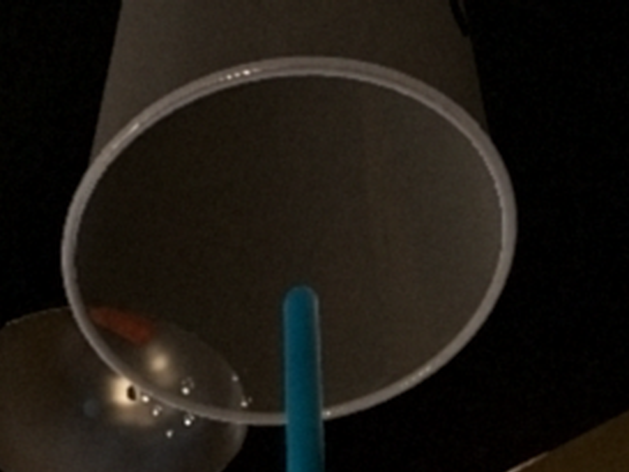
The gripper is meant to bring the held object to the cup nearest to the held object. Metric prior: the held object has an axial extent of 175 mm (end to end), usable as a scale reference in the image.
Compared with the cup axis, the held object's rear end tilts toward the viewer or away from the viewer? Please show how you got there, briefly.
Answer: If it were straight, the held object would be seen about 47° from end-on
It's seen about 35° from end-on
Its rear end leans 47 - 35 = 12° toward the viewer, so its leading end points away from the viewer
Answer: Toward
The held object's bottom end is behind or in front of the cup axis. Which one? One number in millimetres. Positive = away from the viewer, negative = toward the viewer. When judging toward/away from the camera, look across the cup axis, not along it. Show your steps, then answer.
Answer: Leading end at x=300, y=300, cup at x=283, y=279
Gap along the axis ≈ 5.8 mm
Pushed straight in, it lands at x=301, y=278
Its miss has a component of 0.5 px toward the viewer
Scale that way ≈ 3.57 px/mm
Offset = 0.5 / 3.57 = 0.1 mm
Answer: -0.1
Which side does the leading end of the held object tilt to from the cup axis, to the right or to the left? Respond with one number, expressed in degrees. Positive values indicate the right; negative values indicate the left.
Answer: -1
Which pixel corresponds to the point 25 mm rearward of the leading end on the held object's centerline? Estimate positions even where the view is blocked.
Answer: x=303, y=377
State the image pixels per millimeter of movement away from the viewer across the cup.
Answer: 3.6
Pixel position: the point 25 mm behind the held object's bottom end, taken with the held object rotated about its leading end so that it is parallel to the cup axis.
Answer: x=300, y=397
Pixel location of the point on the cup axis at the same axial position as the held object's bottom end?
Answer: x=283, y=301
